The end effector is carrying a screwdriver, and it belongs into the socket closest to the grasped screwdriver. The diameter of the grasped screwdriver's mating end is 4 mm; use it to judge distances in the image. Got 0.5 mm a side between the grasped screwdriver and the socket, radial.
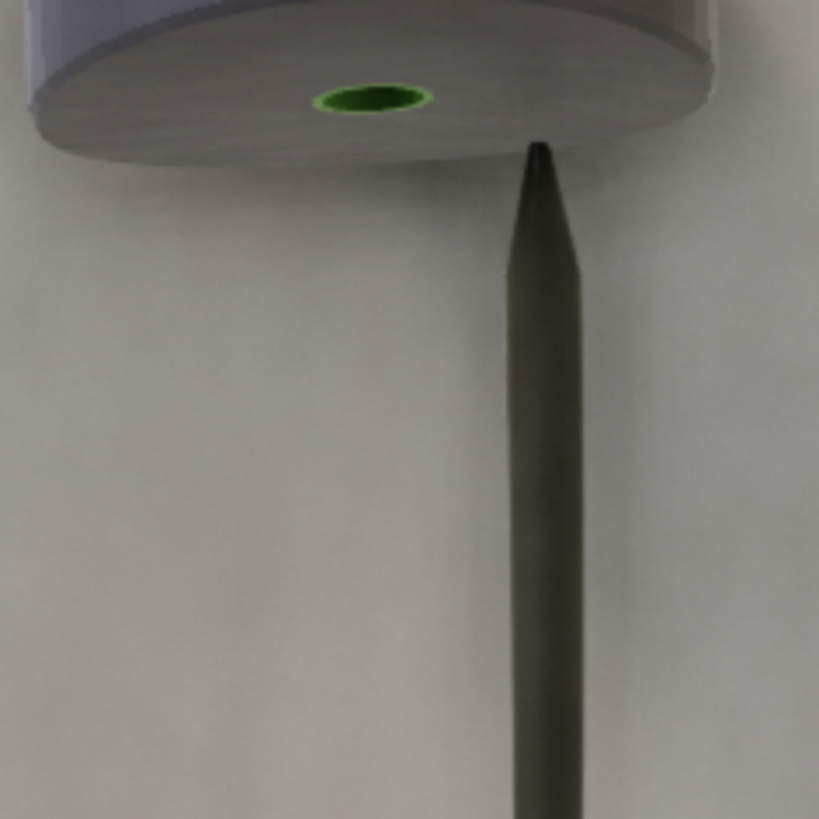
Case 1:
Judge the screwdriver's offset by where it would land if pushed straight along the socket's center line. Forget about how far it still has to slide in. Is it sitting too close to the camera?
No
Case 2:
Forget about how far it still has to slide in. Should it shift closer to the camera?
Yes
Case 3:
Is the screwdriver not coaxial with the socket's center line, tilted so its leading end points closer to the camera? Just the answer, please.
no
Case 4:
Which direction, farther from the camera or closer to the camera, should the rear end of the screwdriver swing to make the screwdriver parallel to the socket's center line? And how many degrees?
farther, 6 deg
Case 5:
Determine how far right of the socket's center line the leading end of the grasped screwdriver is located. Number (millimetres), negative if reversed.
8.2
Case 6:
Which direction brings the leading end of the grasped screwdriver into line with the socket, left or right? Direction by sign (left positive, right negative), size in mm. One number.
8.2
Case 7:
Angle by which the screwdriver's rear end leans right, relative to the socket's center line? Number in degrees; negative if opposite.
0
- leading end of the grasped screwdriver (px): (539, 144)
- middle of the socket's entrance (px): (373, 99)
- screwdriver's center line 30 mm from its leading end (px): (547, 672)
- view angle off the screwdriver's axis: 71 deg
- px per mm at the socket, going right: 20.3
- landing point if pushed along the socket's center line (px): (538, 101)
